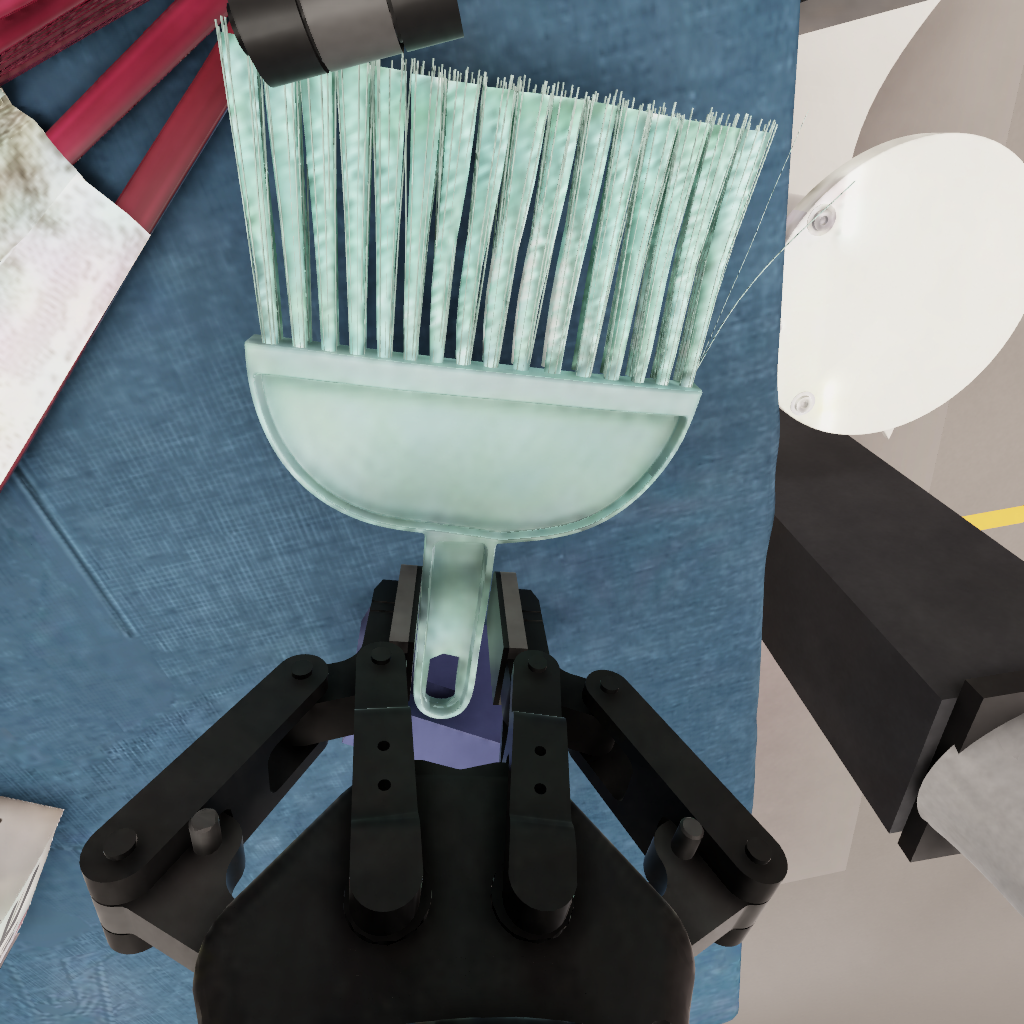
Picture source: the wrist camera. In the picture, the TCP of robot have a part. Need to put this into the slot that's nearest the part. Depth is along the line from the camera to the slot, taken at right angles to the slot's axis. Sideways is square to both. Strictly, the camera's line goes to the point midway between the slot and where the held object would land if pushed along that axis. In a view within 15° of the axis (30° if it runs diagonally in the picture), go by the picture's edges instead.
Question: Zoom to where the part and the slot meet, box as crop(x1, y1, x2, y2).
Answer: crop(330, 520, 620, 810)
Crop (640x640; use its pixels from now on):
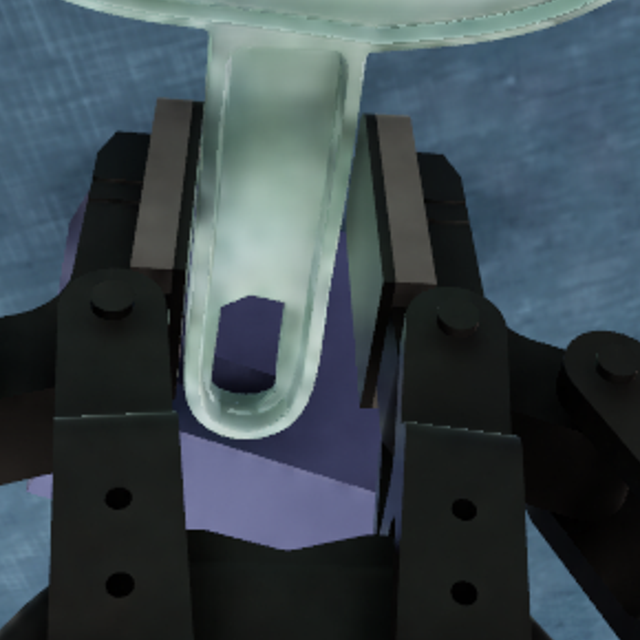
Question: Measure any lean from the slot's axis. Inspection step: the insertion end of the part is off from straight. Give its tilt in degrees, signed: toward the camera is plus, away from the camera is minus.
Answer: -9.6°
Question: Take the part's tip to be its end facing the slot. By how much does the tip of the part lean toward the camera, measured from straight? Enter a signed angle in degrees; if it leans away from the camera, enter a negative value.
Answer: -9.6°
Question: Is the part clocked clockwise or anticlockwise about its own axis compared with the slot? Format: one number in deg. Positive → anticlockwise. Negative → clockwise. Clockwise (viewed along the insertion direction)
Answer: -2.0
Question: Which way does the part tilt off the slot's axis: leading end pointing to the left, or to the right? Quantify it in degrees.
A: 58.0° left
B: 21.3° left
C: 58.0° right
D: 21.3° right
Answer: D
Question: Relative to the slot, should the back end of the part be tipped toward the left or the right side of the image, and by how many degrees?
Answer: Toward the right side, 21.3 degrees
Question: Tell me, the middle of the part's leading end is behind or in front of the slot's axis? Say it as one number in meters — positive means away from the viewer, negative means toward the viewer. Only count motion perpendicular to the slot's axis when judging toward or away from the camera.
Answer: -0.0086
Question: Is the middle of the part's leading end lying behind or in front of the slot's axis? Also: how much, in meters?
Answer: in front, 0.0086 m
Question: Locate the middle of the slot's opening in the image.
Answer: [229, 380]
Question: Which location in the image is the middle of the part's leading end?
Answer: [242, 422]
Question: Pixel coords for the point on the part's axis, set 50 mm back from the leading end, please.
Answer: [268, 185]
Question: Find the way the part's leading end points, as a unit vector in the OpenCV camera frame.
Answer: [-0.13, 0.87, 0.48]
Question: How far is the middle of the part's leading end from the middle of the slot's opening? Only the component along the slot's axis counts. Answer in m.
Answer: 0.0020 m
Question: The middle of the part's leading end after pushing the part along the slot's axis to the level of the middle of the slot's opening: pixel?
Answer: [237, 430]
